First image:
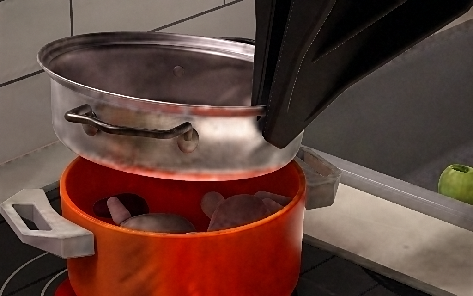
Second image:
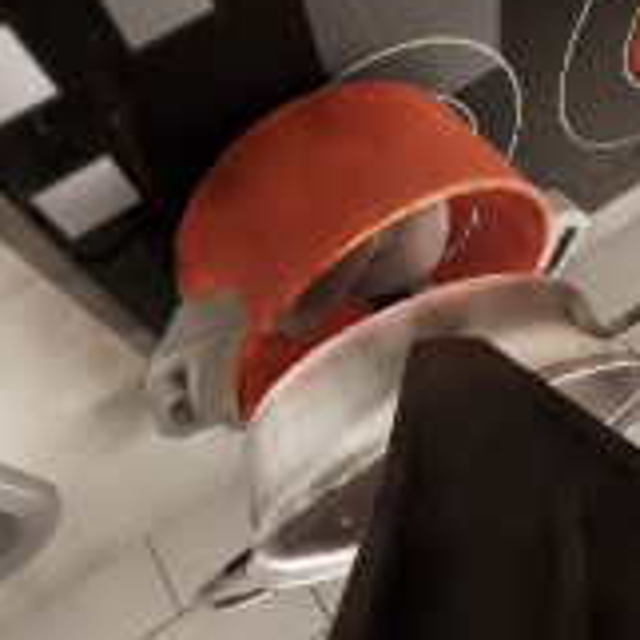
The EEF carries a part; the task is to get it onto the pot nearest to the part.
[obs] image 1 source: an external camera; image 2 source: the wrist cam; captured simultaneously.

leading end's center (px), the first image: [174, 146]
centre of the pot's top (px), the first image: [183, 178]
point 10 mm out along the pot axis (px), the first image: [182, 151]
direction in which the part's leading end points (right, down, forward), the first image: [-0.11, 0.95, 0.29]
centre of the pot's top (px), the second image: [406, 326]
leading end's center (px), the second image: [414, 375]
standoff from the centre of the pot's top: 7.9 mm
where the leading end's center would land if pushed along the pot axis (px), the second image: [396, 349]
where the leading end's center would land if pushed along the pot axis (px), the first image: [174, 167]
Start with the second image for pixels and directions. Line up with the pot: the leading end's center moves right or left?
right
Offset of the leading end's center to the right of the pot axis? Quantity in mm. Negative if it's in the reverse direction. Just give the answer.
-5.2
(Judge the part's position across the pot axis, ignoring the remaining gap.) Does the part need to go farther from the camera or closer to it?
Closer to the camera, by 7.3 mm.
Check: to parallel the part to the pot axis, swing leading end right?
no
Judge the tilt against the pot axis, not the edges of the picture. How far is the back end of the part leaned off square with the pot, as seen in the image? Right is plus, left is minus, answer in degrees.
-10°
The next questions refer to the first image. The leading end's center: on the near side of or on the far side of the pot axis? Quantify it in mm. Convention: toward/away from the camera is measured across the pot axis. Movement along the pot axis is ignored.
8.5 mm to the far side
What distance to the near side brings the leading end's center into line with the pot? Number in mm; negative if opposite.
+8.5
